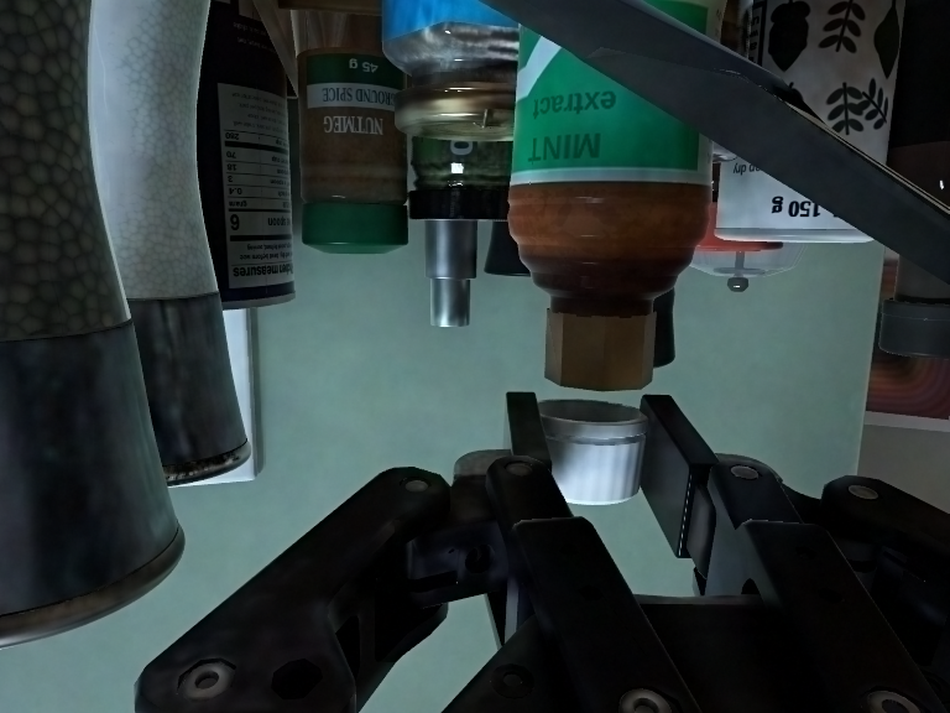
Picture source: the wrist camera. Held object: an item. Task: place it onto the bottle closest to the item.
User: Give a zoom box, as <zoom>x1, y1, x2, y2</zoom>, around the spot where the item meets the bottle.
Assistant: <zoom>490, 320, 710, 540</zoom>
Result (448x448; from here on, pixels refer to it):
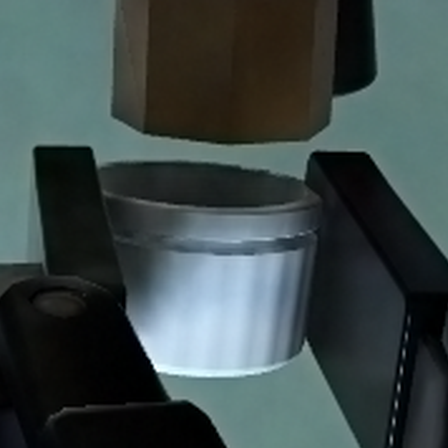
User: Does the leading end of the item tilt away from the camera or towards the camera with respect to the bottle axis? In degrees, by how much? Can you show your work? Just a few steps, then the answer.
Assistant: Leading end at (195,183)
10 mm back along its center line: (190,265)
If it were straight, that would be at (192,264)
The difference has a component of 1.6 px towards the camera
At about 2.59 px/mm, that's 1.6 / 2.59 = 0.6 mm
Its tail end leans asin(0.6 / 10) = 3° that way, so its leading end points away from the camera
=> away, 3°
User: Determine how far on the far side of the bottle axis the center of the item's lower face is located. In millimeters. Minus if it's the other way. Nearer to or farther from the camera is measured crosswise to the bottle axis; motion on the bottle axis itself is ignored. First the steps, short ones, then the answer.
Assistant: Leading end at (195,183), bottle at (219,120)
Gap along the axis ≈ 8.7 mm
Pushed straight on, it lands at (198,111)
Its miss has a component of 7.4 px away from the camera
Scale that way ≈ 1.78 px/mm
Offset = 7.4 / 1.78 = 4.2 mm
=> +4.2
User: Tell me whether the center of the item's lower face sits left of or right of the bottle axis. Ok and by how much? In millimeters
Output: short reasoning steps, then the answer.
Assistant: Leading end at (195,183), bottle at (219,120)
Gap along the axis ≈ 8.7 mm
Pushed straight on, it lands at (198,111)
Its miss has a component of 21.3 px left
Scale that way ≈ 8.71 px/mm
Offset = 21.3 / 8.71 = 2.4 mm
=> left, 2.4 mm
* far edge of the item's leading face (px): (197,160)
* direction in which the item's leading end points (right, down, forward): [0.04, -0.99, -0.13]
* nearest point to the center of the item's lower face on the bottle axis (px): (216,193)
